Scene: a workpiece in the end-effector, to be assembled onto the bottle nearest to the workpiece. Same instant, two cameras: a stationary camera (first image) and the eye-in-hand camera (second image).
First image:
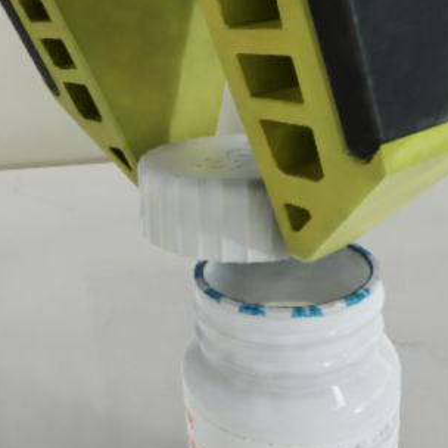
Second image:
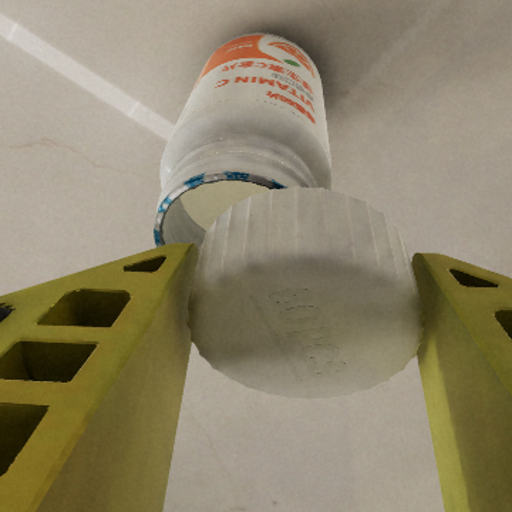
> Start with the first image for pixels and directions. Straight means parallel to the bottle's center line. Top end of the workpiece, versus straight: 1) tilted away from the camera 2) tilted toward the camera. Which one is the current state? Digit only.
1
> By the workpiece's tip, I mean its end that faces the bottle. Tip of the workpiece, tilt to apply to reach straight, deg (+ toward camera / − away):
-3°
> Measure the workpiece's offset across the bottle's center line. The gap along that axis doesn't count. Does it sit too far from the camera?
Yes.
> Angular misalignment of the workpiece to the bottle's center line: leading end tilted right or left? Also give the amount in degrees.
2 degrees left
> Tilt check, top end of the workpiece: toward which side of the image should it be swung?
Left
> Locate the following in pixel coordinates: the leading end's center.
(241, 224)
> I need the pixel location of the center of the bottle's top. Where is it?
(284, 265)
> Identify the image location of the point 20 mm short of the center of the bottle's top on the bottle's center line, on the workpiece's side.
(282, 165)
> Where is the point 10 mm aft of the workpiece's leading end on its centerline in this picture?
(240, 178)
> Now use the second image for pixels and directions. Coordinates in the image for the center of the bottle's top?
(235, 242)
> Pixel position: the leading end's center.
(302, 265)
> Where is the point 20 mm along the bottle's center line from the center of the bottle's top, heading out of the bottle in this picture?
(221, 326)
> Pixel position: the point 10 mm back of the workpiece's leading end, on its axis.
(303, 309)
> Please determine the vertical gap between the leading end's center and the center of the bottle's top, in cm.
0.42
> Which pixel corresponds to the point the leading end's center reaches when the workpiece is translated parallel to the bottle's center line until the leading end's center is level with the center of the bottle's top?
(302, 250)
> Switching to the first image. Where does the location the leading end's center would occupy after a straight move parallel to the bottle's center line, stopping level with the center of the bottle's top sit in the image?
(242, 242)
